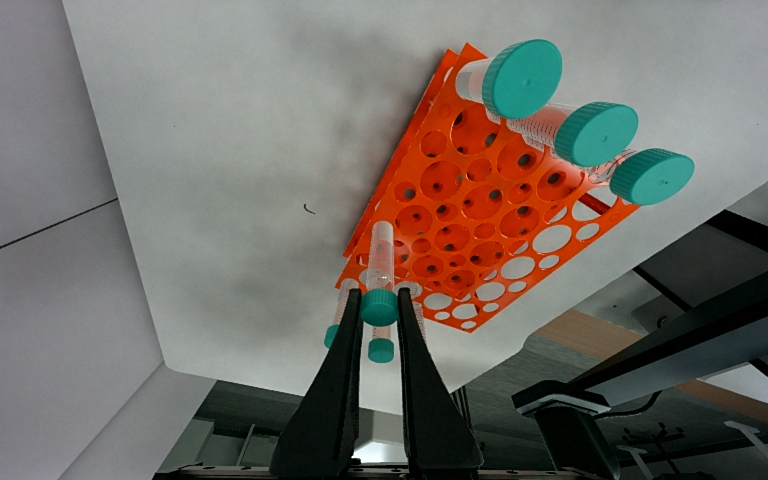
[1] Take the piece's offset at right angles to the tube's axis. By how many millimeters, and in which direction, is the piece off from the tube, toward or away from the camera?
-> 5.6 mm away from the camera
